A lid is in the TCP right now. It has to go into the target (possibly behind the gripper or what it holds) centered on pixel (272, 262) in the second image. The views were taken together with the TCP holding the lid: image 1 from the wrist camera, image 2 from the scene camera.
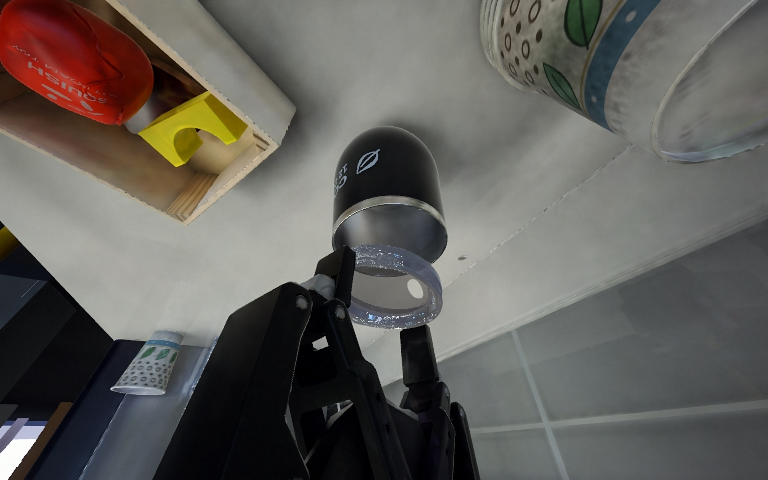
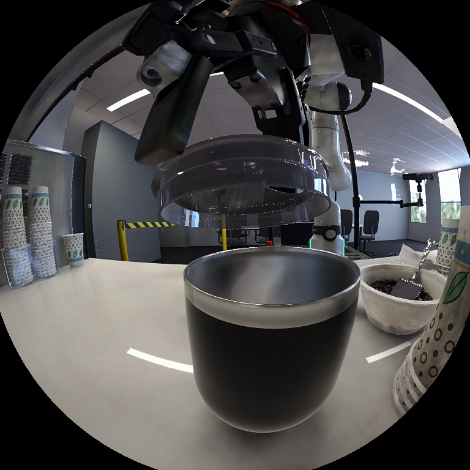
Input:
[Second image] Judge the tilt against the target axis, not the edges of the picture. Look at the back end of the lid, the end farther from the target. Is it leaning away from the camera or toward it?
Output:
Away
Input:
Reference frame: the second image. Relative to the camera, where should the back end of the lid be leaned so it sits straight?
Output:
Toward the camera
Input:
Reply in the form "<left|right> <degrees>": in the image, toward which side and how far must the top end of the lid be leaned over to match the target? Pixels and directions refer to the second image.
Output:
right 1.7
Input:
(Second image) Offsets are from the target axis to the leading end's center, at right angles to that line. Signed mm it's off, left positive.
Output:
12 mm
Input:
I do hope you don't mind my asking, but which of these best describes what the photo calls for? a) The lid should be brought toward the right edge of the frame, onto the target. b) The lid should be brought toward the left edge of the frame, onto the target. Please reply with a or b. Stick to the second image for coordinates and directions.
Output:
a
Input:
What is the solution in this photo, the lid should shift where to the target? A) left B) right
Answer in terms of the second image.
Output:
B
